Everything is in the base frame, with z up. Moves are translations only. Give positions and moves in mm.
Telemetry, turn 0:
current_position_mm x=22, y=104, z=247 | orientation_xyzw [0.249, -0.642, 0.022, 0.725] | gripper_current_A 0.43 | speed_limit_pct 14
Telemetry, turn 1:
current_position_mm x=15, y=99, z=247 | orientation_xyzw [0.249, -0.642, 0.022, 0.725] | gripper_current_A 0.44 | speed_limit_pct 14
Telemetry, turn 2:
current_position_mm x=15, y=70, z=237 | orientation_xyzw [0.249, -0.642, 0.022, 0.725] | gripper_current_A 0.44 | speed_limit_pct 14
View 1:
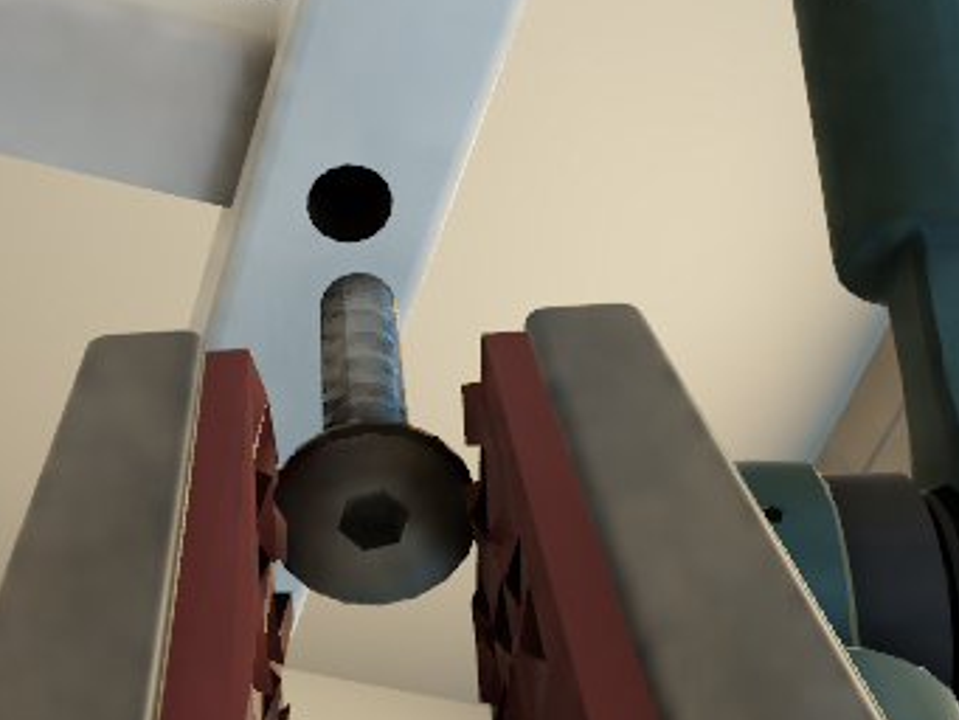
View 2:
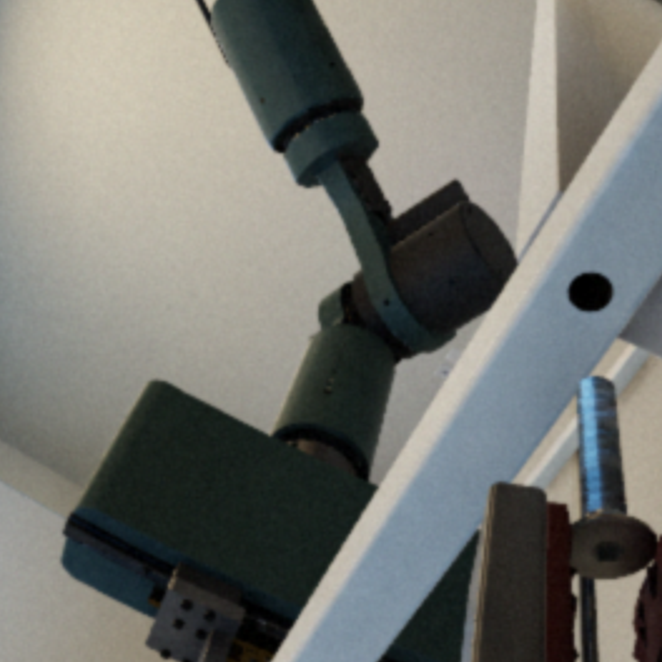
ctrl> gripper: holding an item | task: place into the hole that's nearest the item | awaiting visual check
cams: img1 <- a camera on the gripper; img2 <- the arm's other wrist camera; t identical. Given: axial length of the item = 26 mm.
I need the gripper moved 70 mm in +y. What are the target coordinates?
x=15, y=140, z=237
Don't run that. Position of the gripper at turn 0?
x=22, y=104, z=247
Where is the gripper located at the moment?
x=15, y=70, z=237
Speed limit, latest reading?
14%
